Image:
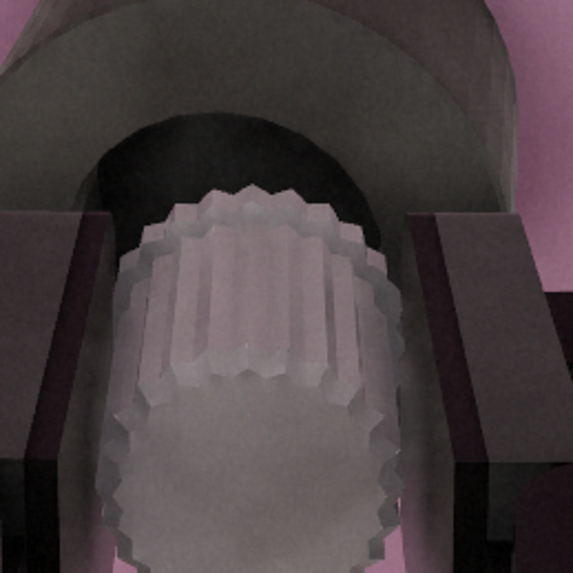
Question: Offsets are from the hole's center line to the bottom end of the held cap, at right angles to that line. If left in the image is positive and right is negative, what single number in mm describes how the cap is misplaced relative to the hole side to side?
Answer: -3 mm
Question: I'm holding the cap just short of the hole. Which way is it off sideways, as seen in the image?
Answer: Right.
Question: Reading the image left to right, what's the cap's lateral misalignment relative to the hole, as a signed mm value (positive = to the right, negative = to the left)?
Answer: +3 mm
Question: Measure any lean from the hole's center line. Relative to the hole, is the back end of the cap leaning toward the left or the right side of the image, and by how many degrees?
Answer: Toward the right side, 5 degrees
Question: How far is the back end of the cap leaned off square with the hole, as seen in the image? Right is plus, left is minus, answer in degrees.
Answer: 5°
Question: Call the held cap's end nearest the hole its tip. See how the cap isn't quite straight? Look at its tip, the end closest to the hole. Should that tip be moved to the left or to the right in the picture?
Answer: Right
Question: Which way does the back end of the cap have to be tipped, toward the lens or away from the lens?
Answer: Away from the lens
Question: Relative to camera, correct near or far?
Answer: Far
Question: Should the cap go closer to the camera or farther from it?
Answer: Farther
